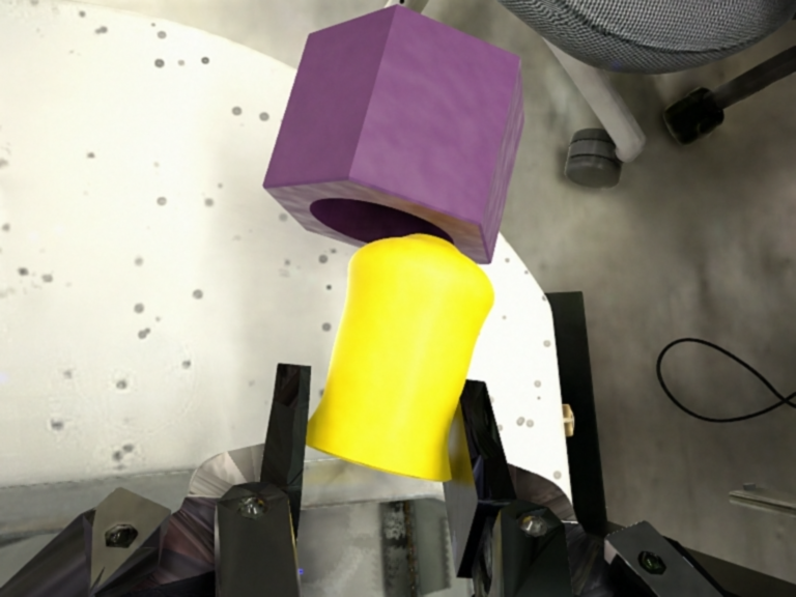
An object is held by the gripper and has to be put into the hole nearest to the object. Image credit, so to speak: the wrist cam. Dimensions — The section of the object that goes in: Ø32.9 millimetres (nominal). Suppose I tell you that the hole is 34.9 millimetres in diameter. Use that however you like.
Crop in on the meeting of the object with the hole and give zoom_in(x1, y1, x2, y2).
zoom_in(190, 127, 660, 597)
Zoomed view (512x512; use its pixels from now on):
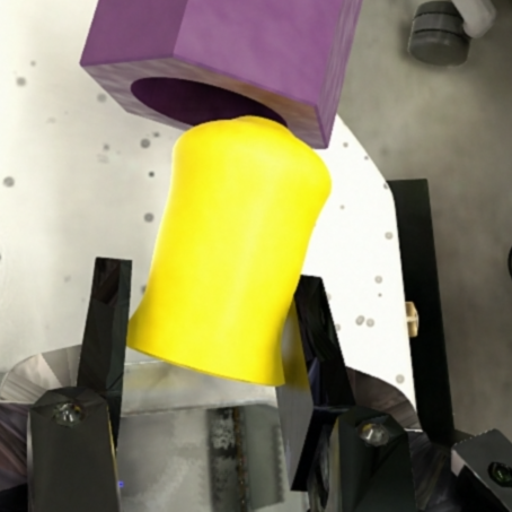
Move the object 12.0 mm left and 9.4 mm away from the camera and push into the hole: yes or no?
No. Tilt the object's tail end 4 deg toward the camera, pivoting on its leading end. Then make that move, and slide it straight in.
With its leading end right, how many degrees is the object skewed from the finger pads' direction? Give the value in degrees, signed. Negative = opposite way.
10
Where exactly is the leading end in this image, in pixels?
[265, 121]
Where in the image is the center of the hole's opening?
[208, 109]
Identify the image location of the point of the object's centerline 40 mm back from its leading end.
[212, 313]
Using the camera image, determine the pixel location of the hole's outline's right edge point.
[286, 130]
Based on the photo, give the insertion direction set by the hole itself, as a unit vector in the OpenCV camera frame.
[0.25, -0.95, 0.18]
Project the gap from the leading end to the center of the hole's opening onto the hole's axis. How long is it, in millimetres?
2.0 mm
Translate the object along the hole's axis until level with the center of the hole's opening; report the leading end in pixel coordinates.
[267, 112]
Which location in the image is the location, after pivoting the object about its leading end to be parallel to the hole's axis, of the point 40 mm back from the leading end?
[216, 314]
